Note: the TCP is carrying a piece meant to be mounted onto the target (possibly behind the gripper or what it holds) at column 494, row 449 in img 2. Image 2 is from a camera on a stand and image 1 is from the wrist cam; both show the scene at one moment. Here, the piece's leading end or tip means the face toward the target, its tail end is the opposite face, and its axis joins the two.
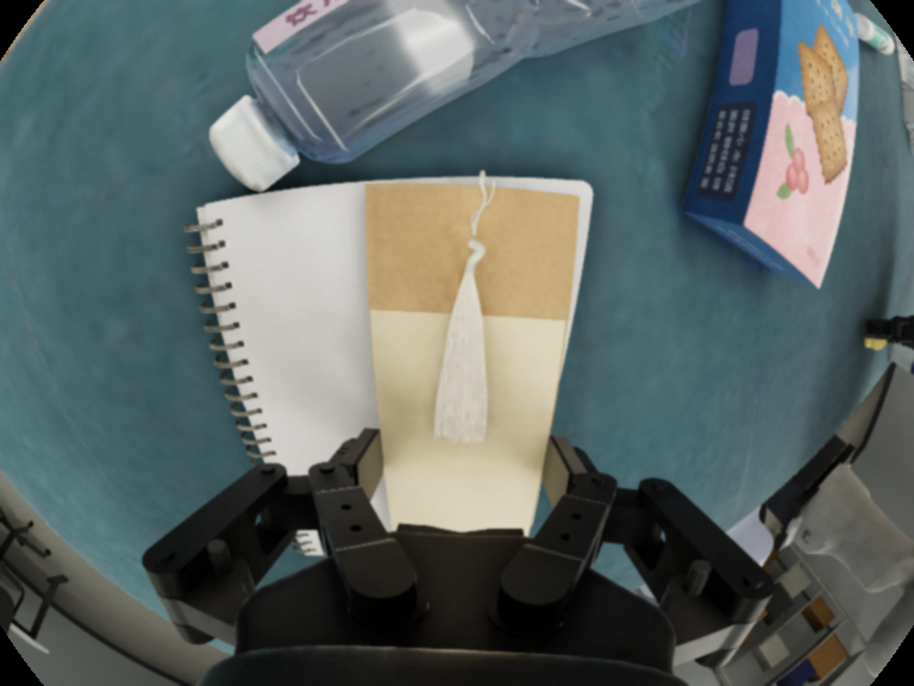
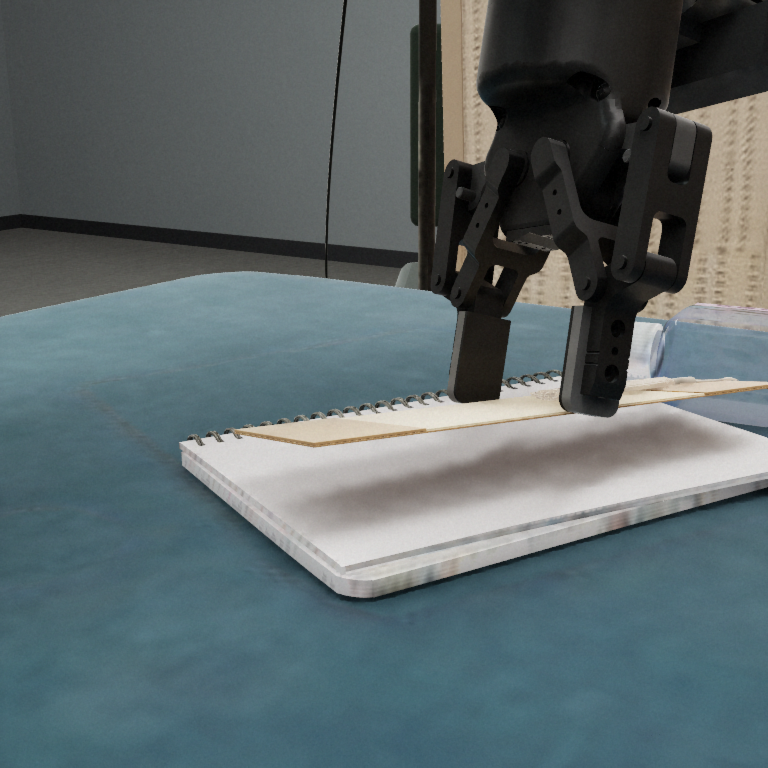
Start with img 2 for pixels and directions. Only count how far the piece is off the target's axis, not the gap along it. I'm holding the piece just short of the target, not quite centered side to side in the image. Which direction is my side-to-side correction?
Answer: Leftward.

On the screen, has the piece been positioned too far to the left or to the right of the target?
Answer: It has been positioned too far to the right.

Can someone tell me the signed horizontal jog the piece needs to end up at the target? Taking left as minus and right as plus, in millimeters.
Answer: -13 mm

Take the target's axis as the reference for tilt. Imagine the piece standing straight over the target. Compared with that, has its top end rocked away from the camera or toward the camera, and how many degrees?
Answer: Away from the camera, 11.4 degrees.

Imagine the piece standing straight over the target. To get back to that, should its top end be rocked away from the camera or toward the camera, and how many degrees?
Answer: Toward the camera, 11.4 degrees.

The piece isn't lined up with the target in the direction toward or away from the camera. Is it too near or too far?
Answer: Too near

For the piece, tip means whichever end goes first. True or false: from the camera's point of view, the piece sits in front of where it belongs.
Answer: True

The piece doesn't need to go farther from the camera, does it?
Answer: Yes, it does.

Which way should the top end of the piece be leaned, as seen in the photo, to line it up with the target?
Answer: Right

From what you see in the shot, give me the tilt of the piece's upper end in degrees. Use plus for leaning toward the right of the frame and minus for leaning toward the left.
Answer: -4.7°

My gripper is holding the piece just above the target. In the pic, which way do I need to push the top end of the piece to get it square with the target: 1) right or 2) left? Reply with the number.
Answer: 1
